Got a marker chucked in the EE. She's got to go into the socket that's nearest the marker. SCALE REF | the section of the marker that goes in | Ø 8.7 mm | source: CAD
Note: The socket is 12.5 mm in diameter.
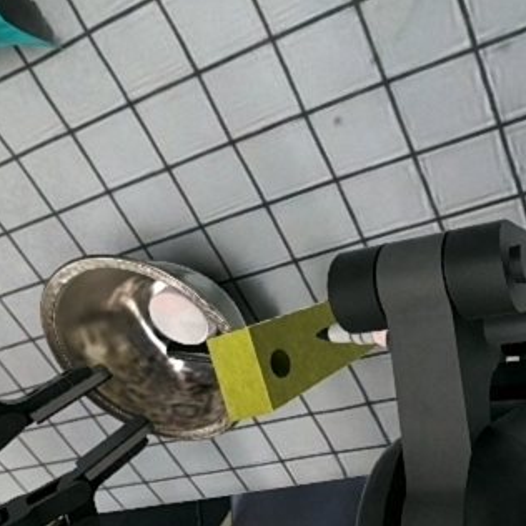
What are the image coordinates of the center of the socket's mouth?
[280, 363]
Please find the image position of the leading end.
[316, 335]
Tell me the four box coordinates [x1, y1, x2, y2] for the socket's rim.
[270, 348, 290, 377]
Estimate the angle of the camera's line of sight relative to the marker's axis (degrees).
53.8
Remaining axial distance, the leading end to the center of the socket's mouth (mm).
24 mm
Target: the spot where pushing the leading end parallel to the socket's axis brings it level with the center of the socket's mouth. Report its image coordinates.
[269, 349]
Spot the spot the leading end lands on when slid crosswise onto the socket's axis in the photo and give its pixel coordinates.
[327, 350]
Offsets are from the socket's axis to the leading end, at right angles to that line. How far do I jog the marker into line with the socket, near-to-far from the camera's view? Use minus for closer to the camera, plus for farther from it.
+5 mm
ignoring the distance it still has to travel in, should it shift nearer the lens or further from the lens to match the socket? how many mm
further from the lens, 5 mm
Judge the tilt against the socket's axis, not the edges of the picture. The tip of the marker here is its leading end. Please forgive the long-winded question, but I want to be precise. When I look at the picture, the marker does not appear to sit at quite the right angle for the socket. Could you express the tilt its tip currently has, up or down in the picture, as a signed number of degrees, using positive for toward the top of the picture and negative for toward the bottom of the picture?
+6.6°
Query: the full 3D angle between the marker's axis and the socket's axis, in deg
6.7
